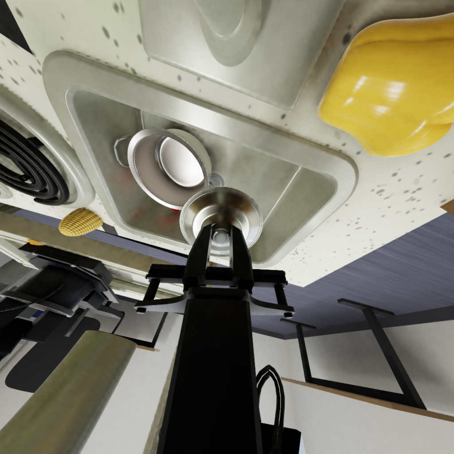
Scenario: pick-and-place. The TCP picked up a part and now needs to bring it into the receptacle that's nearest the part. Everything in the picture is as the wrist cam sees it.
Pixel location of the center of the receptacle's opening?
x=201, y=210
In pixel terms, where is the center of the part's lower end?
x=221, y=226
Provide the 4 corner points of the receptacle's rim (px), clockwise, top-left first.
x=54, y=76, x=348, y=181, x=263, y=266, x=121, y=225
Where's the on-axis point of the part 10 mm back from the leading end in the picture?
x=221, y=232
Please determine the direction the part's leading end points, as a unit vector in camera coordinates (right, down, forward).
[-0.01, -0.56, 0.83]
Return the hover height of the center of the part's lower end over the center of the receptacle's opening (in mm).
20.5 mm
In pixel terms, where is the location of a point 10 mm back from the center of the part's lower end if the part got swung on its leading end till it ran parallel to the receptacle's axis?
x=219, y=233
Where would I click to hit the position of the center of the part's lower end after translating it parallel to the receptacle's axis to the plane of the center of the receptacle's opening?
x=224, y=215
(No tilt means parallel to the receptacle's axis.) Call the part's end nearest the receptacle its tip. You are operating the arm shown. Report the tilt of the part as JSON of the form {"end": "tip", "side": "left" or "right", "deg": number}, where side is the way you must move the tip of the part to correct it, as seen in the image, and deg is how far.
{"end": "tip", "side": "right", "deg": 5}
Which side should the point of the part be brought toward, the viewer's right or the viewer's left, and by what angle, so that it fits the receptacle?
The viewer's right, 5°
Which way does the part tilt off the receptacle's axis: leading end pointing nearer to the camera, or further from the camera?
further
